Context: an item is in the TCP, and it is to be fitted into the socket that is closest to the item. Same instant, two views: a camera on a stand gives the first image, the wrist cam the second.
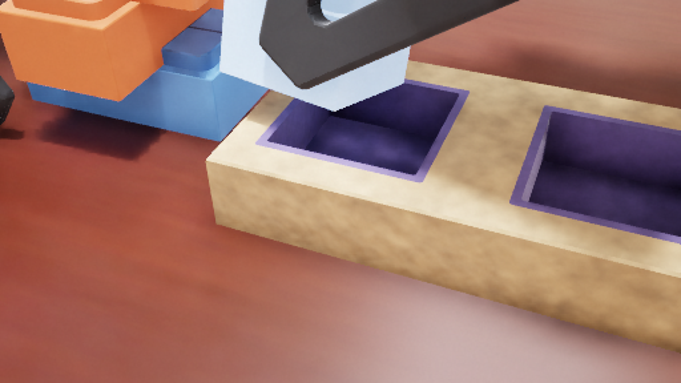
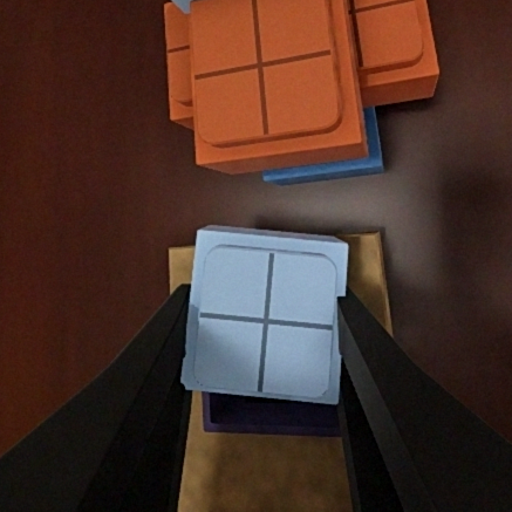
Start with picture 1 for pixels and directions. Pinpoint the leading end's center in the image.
[314, 77]
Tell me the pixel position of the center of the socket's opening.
[367, 116]
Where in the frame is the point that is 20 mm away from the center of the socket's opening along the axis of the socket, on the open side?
[367, 37]
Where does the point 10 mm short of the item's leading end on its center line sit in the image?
[320, 35]
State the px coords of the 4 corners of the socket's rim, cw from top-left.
[328, 68], [460, 93], [415, 175], [266, 141]
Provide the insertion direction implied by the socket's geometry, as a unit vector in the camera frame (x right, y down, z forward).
[0.02, 0.78, 0.63]
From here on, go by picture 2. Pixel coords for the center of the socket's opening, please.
[271, 349]
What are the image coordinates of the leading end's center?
[266, 295]
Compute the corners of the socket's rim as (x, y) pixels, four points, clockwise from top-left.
[203, 281], [332, 274], [348, 428], [210, 423]
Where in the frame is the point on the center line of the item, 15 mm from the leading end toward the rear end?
[266, 310]
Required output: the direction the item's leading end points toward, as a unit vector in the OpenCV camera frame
[0.01, 0.14, 0.99]
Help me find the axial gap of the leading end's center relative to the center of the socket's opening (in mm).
6.5
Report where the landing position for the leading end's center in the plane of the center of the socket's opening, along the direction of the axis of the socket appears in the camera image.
[273, 291]
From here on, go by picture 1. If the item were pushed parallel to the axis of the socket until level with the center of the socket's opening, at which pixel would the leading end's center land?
[315, 101]
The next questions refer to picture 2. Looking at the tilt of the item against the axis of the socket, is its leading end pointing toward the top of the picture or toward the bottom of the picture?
Up
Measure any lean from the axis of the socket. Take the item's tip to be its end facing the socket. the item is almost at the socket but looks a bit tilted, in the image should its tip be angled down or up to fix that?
its tip should be angled down.
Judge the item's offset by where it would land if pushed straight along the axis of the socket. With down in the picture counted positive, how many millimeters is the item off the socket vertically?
-14.0 mm
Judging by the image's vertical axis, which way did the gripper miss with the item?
Up
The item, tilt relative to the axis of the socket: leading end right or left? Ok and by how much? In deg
16° left
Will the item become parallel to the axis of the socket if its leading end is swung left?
No
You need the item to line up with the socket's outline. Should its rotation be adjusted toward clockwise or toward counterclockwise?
It should be adjusted toward counterclockwise.
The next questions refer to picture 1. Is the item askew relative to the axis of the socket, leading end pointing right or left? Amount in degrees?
9° left
